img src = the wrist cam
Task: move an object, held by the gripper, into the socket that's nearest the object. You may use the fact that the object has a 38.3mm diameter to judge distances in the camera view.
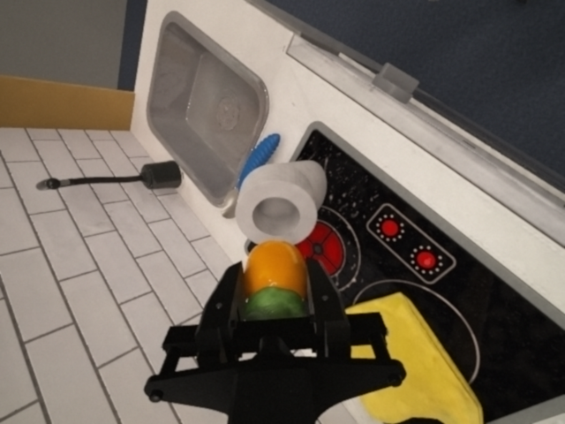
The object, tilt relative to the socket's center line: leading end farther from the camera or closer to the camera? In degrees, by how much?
Closer, 8.0 degrees

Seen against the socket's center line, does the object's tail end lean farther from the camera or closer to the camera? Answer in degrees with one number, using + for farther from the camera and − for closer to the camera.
8.0

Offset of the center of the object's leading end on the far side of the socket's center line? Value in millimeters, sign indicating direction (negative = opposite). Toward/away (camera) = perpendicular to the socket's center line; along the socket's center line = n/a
-10
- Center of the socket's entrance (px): (276, 217)
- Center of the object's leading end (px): (275, 253)
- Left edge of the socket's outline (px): (252, 216)
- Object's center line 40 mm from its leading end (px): (275, 309)
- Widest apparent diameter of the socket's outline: 48 px
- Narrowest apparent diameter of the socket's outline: 39 px
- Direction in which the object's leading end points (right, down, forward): [-0.01, -0.67, 0.74]
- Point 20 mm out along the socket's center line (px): (275, 231)
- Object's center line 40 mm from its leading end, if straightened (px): (274, 303)
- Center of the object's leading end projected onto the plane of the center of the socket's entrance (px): (277, 207)
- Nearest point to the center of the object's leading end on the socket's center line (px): (274, 264)
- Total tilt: 8.1 degrees
